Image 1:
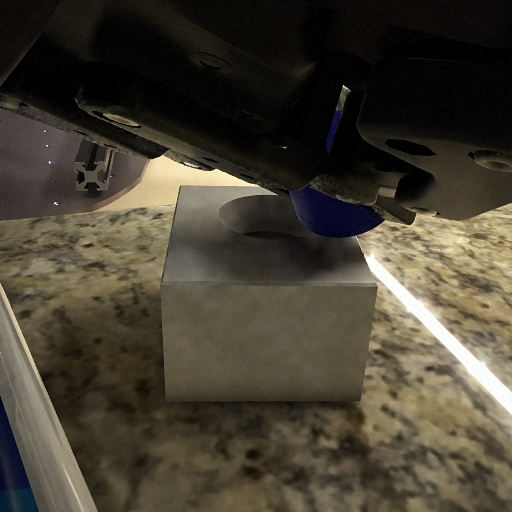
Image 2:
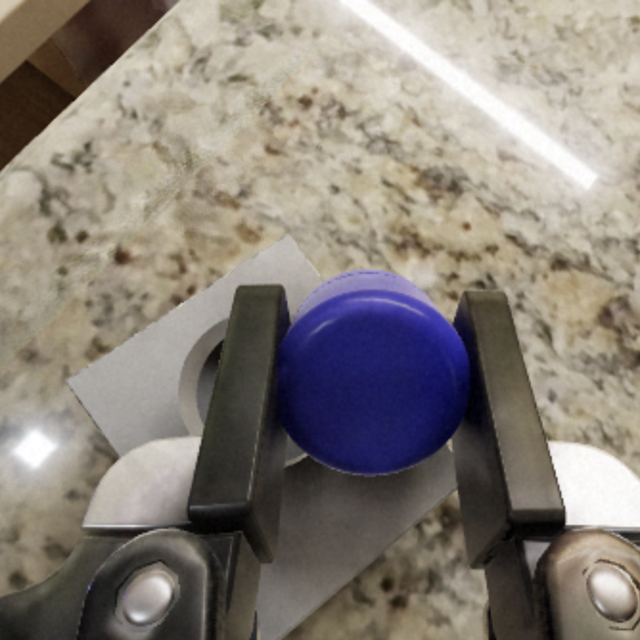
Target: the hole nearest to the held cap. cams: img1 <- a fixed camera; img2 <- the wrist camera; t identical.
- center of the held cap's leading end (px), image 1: (346, 199)
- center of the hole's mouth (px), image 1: (271, 215)
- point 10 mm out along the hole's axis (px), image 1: (272, 184)
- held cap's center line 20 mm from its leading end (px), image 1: (333, 147)
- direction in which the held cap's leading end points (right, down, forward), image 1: [0.28, 0.62, 0.73]
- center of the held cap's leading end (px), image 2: (367, 347)
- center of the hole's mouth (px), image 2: (261, 388)
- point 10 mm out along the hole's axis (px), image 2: (254, 385)
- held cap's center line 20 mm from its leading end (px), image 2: (372, 390)
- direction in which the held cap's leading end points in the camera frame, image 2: [-0.04, -0.32, 0.95]
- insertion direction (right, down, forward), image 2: [-0.10, 0.15, 0.98]
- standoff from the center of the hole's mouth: 8 mm
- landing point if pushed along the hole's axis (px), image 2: (363, 352)
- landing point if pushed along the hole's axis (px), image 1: (343, 225)
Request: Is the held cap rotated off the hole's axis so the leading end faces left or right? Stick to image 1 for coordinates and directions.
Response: right
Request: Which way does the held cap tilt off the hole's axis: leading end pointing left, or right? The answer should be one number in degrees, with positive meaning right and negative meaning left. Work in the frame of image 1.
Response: 16
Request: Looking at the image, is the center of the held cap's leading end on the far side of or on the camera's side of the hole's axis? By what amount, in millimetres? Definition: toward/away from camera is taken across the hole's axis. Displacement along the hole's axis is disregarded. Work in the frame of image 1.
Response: camera's side, 3 mm
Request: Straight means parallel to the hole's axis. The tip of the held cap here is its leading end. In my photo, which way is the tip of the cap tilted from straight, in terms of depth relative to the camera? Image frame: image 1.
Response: Away from the camera
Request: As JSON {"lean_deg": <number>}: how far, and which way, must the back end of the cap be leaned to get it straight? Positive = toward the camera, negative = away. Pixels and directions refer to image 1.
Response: {"lean_deg": -23}
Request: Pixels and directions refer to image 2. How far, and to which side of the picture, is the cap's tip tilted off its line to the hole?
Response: 3° to the right
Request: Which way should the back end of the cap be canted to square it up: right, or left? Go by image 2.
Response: It should be canted right.
